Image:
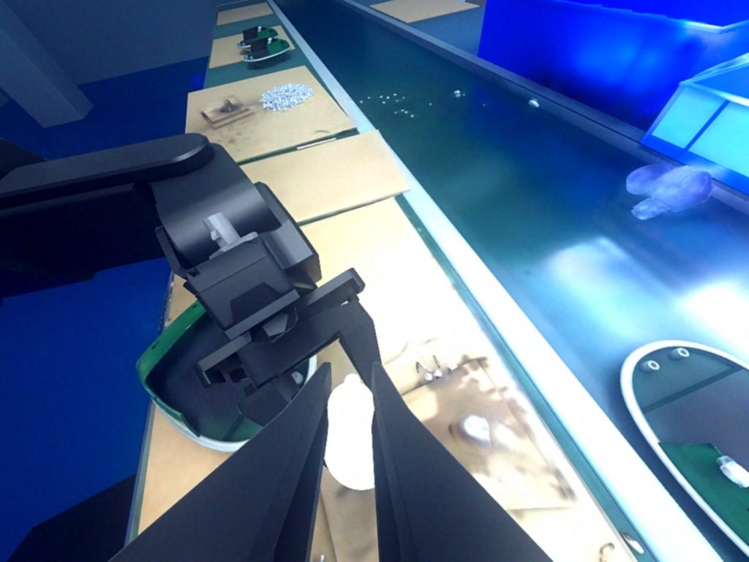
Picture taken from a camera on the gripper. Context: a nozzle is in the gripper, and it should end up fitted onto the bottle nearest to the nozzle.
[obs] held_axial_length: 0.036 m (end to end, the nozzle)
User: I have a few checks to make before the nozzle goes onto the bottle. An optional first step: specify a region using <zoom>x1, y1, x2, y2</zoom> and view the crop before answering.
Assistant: <zoom>260, 360, 390, 490</zoom>
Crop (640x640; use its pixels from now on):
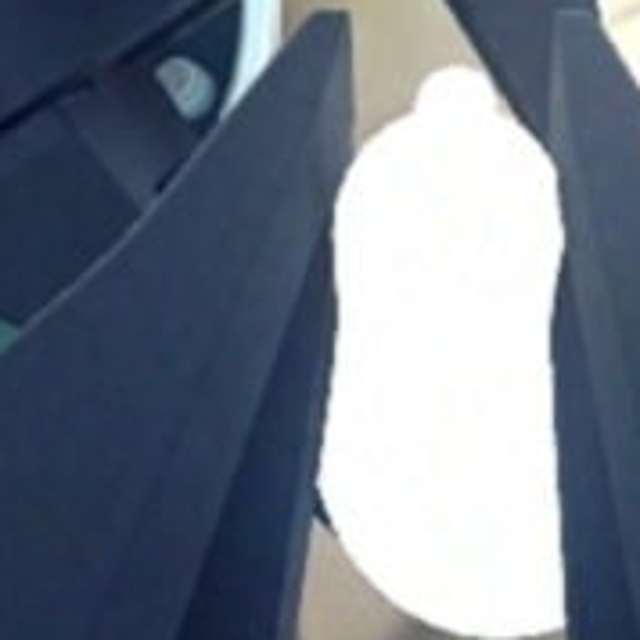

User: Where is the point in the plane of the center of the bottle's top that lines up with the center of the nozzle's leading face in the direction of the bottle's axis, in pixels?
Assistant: (499, 353)

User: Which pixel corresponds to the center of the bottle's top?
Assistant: (465, 356)

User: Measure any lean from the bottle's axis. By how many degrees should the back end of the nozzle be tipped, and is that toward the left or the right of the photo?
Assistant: 9°, toward the left.

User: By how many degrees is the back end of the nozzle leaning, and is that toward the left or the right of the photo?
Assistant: 9°, toward the right.

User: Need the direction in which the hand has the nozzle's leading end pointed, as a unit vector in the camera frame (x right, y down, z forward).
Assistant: [-0.05, 0.74, 0.68]

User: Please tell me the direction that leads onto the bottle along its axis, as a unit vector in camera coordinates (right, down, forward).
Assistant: [0.11, 0.59, 0.80]

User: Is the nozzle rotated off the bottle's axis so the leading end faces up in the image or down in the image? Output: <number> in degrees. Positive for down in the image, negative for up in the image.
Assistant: 11

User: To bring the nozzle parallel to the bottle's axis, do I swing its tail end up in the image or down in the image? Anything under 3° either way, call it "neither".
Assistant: down

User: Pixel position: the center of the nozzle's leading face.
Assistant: (446, 308)

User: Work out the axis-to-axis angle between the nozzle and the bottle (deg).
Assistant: 15°
